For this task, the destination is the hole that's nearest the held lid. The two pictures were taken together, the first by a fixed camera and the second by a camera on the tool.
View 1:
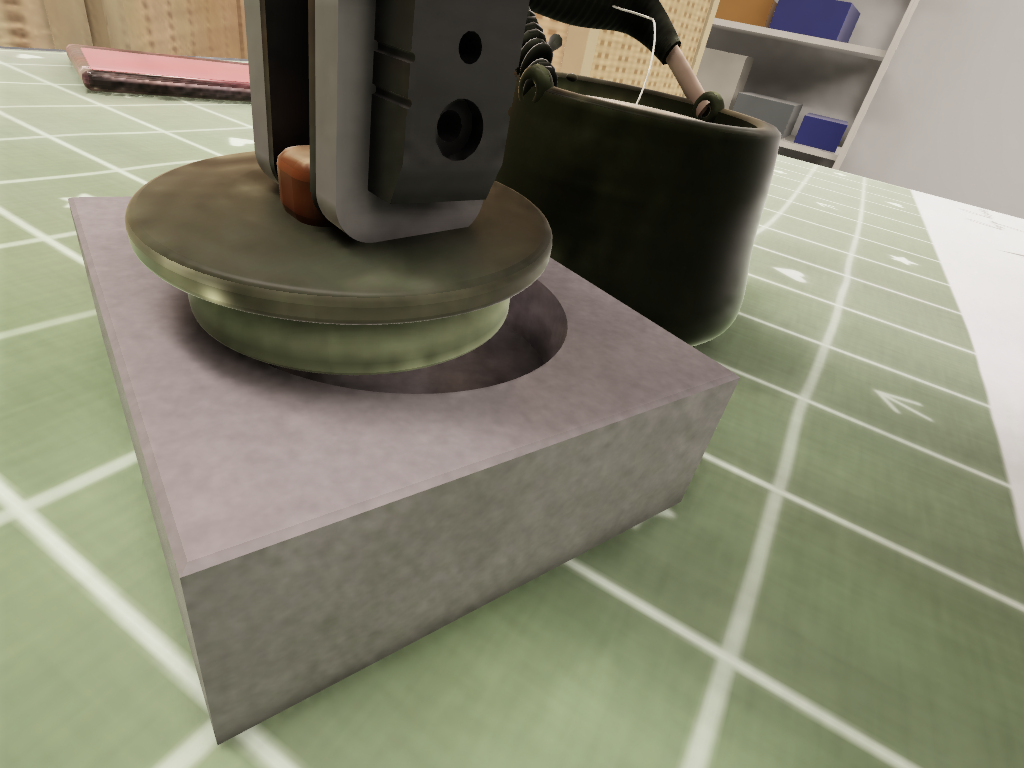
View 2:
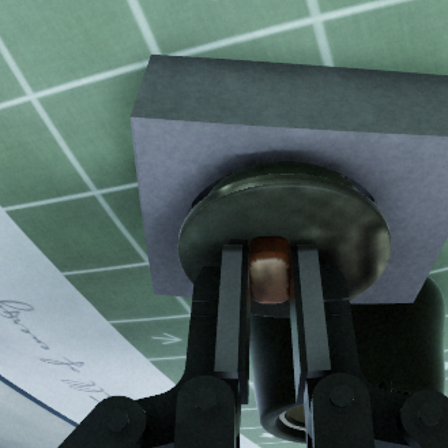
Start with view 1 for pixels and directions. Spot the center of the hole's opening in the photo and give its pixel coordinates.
[397, 292]
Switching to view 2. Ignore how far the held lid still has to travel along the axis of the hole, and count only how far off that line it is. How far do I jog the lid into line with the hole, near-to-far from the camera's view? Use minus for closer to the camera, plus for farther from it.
+7.3 mm
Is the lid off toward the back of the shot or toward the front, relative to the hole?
Toward the front
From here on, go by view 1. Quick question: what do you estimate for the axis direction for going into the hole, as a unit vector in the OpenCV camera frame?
[-0.18, 0.82, 0.54]
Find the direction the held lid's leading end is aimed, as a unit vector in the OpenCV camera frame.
[-0.13, 0.81, 0.58]
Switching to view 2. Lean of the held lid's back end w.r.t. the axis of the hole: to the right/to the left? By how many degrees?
0.0°
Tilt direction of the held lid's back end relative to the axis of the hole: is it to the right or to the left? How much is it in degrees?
0.0°
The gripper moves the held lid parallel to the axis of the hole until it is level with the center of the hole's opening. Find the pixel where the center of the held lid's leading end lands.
[283, 218]
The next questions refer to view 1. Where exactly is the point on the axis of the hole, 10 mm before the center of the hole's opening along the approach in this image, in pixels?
[401, 237]
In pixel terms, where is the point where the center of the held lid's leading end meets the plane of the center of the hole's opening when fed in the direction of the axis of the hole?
[359, 299]
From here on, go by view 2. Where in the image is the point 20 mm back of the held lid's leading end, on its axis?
[285, 277]
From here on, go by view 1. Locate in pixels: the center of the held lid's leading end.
[360, 289]
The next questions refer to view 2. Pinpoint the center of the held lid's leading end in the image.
[283, 223]
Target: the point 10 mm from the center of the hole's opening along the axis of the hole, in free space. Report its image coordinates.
[284, 260]
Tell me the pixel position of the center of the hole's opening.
[283, 233]
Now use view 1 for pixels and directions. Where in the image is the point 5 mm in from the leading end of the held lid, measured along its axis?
[359, 261]
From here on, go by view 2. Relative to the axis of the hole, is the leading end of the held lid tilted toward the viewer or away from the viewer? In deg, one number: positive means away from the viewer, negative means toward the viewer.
3.4
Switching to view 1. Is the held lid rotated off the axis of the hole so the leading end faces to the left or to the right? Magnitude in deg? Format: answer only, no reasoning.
Right, 2.9°
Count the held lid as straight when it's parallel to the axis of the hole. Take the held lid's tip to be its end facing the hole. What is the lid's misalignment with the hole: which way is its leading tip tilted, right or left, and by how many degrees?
Right, 2.9 degrees
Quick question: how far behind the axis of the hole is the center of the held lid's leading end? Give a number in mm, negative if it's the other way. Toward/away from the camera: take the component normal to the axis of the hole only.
-3.9
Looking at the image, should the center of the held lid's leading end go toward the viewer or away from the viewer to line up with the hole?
Away
